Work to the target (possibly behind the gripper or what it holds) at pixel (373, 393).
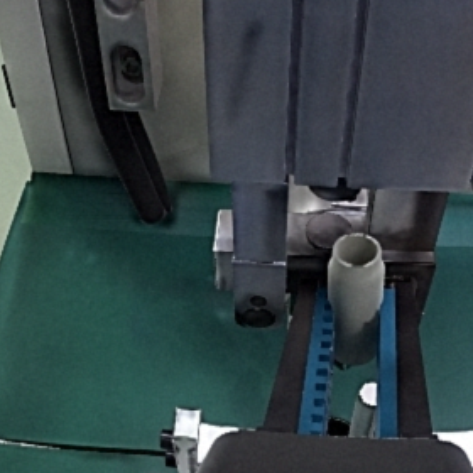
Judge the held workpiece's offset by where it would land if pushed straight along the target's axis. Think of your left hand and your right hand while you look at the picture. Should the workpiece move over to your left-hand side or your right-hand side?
It should move over to the right-hand side.
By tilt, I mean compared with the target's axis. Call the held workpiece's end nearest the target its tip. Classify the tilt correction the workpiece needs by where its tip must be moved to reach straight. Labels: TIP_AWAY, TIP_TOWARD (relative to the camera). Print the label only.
TIP_AWAY
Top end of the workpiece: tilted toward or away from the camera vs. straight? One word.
away
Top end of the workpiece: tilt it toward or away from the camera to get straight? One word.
toward
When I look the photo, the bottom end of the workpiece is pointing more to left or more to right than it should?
right
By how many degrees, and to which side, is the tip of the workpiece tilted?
5.1° to the right
